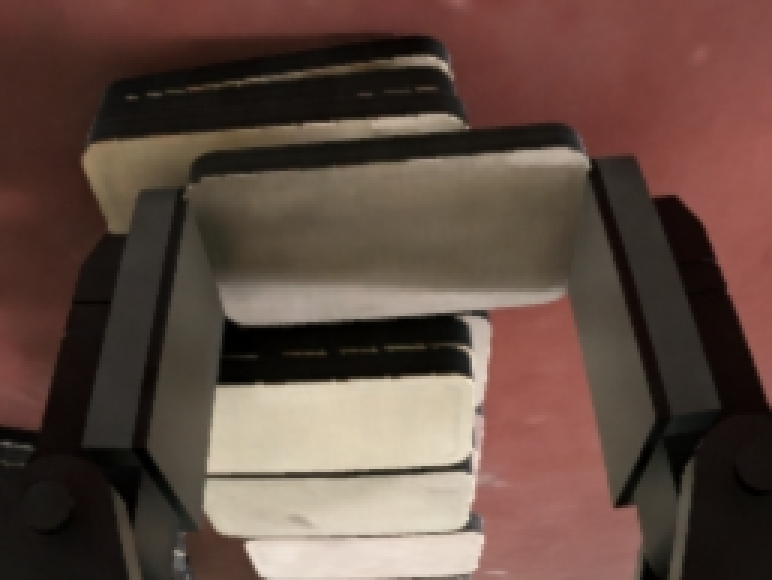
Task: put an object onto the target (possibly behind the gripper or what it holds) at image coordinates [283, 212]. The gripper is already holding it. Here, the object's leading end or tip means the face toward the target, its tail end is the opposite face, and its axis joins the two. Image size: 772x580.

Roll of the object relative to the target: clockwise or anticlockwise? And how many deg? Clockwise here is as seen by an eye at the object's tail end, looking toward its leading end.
0°
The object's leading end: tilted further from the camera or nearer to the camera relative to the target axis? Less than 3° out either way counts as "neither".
neither
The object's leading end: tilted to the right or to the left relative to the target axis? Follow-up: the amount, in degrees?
0°
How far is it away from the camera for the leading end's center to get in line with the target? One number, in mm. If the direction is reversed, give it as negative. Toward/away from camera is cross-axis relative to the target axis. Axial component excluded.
-1
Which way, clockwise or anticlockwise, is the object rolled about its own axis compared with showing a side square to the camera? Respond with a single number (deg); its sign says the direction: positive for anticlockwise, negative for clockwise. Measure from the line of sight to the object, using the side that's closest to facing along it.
2
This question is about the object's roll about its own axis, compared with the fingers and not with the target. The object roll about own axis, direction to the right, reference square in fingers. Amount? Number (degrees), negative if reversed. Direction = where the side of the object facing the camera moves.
-1
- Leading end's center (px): (390, 219)
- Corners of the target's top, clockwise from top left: (70, 143), (473, 111), (470, 269), (135, 289)
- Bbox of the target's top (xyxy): [70, 111, 473, 289]
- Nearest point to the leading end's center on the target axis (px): (283, 215)
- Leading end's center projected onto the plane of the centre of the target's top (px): (390, 217)
